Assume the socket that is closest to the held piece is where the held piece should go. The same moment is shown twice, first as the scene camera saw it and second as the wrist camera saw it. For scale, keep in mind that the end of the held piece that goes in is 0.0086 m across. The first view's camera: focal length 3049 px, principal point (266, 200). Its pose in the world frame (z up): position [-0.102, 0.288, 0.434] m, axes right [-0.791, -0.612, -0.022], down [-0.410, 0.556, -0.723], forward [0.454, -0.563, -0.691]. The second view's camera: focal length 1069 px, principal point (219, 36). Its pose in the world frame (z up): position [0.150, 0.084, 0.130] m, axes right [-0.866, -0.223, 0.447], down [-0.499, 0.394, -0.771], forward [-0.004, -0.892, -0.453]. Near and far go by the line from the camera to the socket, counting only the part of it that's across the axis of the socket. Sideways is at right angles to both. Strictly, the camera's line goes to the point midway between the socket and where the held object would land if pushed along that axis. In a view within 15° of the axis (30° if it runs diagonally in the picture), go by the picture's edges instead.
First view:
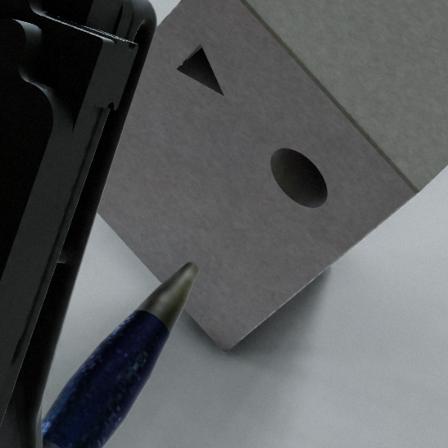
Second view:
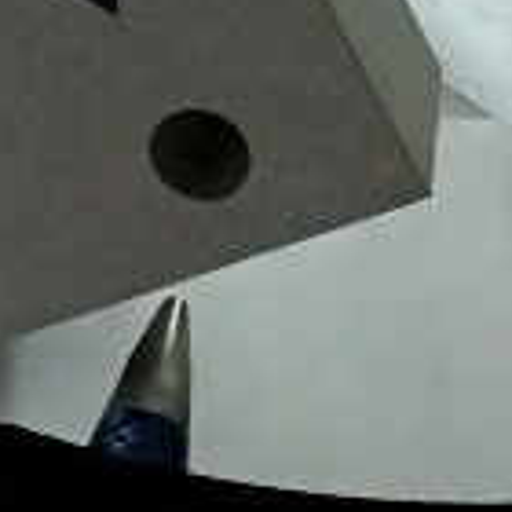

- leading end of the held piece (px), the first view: (192, 267)
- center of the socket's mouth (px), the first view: (298, 178)
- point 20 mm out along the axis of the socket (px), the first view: (230, 240)
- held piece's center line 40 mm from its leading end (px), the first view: (69, 437)
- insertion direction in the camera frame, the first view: [0.61, -0.56, 0.56]
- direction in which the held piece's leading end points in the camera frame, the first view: [0.49, -0.69, 0.54]
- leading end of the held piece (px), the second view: (175, 305)
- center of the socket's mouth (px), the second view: (199, 156)
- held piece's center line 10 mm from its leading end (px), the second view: (153, 395)
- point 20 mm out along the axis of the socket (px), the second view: (154, 249)
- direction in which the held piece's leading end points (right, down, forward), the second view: [0.15, -0.54, 0.82]
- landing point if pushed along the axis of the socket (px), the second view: (249, 128)
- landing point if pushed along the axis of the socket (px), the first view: (313, 157)
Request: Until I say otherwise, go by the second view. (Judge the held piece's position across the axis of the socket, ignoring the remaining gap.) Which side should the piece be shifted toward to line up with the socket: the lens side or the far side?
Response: the far side
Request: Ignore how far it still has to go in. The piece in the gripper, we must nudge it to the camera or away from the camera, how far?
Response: Away from the camera, 6.6 mm.
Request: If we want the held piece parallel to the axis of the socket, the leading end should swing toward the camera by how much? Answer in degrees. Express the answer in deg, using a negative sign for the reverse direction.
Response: -7
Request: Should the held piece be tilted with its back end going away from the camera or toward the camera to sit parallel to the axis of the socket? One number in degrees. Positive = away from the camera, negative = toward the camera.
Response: -7
